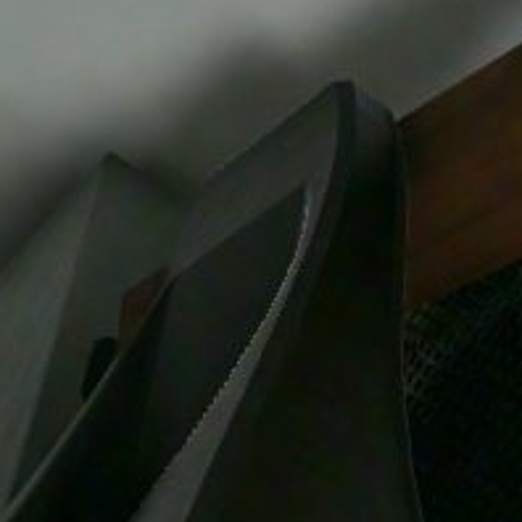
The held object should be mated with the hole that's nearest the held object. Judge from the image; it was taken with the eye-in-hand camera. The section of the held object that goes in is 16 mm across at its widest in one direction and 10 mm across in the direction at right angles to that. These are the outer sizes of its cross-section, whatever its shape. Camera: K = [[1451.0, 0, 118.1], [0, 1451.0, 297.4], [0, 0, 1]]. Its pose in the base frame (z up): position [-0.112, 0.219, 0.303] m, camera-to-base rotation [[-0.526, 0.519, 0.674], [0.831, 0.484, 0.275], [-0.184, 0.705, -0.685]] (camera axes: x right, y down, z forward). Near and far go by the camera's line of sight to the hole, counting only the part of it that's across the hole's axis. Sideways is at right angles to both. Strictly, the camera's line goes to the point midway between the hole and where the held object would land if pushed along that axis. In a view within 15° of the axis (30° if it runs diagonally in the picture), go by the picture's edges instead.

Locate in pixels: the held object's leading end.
[168, 351]
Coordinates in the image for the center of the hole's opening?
[151, 403]
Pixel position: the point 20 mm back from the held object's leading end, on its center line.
[290, 283]
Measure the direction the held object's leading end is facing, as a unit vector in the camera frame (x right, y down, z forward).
[-0.59, 0.37, 0.71]
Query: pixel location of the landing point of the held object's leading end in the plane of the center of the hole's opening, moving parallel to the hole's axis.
[136, 380]
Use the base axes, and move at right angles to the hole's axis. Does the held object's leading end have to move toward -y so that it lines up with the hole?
no
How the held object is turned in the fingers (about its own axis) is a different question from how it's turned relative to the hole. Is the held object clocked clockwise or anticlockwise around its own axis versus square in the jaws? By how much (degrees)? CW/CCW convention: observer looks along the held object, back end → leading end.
10 degrees anticlockwise
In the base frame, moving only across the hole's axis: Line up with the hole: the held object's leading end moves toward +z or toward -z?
+z
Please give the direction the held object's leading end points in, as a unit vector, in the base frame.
[0.99, -0.12, -0.12]
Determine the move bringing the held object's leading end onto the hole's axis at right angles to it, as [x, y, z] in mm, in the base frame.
[0.0, 2.5, 1.9]
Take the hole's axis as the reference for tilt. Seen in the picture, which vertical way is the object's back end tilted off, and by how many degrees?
Down, 9°
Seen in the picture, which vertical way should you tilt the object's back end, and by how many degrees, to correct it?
Up, 9°
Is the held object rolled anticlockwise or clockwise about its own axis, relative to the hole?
anticlockwise
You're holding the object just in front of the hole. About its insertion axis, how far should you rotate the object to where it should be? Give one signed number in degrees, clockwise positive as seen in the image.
+12°
